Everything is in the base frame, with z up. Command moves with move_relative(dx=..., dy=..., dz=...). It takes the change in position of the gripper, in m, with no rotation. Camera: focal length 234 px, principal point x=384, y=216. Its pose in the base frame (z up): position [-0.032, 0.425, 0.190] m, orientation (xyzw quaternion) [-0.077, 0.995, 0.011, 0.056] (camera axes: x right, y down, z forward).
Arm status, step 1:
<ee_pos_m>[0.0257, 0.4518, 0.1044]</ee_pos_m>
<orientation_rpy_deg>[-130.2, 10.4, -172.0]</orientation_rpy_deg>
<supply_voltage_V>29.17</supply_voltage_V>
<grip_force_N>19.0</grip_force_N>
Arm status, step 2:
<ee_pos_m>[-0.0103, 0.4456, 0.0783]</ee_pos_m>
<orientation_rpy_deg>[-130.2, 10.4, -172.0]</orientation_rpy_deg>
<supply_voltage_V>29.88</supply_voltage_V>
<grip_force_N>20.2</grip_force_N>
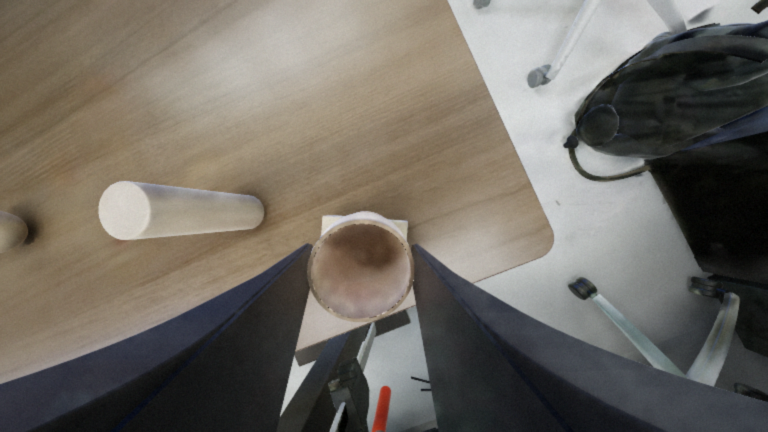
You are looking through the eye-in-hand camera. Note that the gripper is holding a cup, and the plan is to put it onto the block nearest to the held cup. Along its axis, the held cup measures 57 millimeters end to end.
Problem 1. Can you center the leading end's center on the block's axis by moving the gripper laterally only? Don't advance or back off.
move_relative(dx=0.0030, dy=-0.0003, dz=0.0000)

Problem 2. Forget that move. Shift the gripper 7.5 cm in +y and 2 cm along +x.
move_relative(dx=0.0200, dy=0.0750, dz=0.0000)

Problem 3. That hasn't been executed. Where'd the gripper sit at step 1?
[0.0257, 0.4518, 0.1044]
